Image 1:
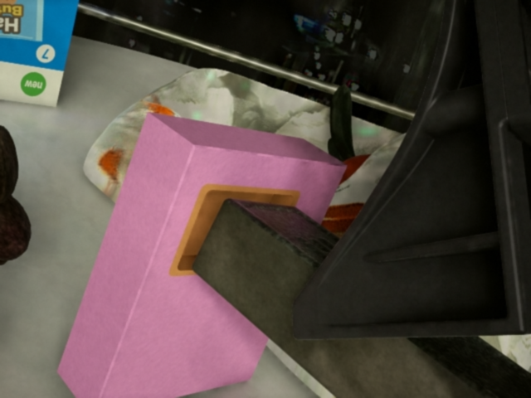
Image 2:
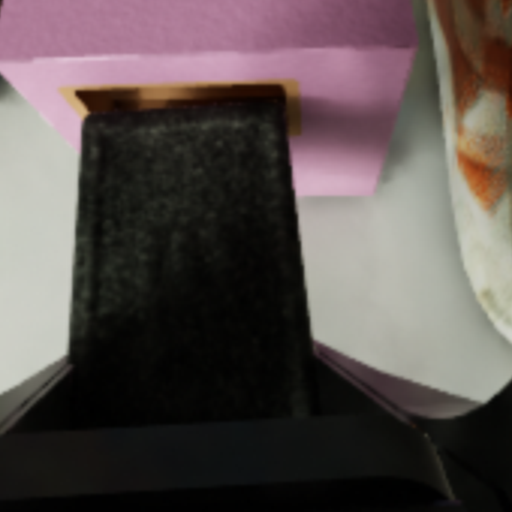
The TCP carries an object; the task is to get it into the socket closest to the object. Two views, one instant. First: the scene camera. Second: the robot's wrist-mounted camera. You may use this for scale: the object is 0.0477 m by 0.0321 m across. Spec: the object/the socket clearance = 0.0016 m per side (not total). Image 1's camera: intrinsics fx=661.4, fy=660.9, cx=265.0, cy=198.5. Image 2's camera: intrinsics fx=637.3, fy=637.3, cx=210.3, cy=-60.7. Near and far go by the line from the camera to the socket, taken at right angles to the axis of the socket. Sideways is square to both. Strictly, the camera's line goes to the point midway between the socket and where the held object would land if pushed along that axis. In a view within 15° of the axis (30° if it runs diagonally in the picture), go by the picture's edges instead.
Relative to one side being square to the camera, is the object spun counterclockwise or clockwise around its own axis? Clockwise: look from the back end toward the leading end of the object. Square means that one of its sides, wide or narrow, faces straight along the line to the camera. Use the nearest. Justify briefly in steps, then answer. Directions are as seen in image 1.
Across its leading end, its midline runs from [227, 268] to [261, 200]
Square to the camera, that would run from [219, 266] to [268, 203]
So it's rolled about 20° counterclockwise
Final answer: Counterclockwise
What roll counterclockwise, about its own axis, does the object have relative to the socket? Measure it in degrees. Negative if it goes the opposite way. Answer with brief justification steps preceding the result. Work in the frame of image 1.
Across its leading end, its midline runs from [227, 268] to [261, 200]
Matched to the socket, that would run from [229, 267] to [259, 200]
So it's rolled about 5° clockwise
Final answer: -5
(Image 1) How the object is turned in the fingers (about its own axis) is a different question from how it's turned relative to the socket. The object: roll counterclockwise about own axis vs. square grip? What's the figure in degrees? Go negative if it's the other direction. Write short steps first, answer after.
Across its leading end, its midline runs from [227, 268] to [261, 200]
Square in the fingers, that would run from [225, 267] to [263, 201]
So it's rolled about 4° counterclockwise
Final answer: 4
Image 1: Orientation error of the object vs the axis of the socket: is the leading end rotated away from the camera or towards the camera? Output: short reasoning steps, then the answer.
If it were straight, the object would be seen about 53° from end-on
It's seen about 58° from end-on
Its back end leans 58 - 53 = 5° away from the camera, so its leading end points towards the camera
Final answer: Towards
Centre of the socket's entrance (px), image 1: [238, 231]
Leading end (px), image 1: [244, 234]
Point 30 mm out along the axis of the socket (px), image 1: [288, 270]
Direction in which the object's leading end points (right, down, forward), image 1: [-0.68, -0.49, 0.54]
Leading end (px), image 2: [187, 125]
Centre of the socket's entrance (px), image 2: [187, 113]
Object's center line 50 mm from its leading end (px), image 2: [194, 361]
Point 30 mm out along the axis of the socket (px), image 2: [181, 240]
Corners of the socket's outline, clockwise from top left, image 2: [70, 89], [284, 83], [289, 133], [109, 137]
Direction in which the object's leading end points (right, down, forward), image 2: [-0.05, -0.82, 0.56]
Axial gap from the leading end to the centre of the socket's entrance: 3.3 mm
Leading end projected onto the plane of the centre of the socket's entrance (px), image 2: [188, 113]
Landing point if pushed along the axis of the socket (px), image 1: [238, 230]
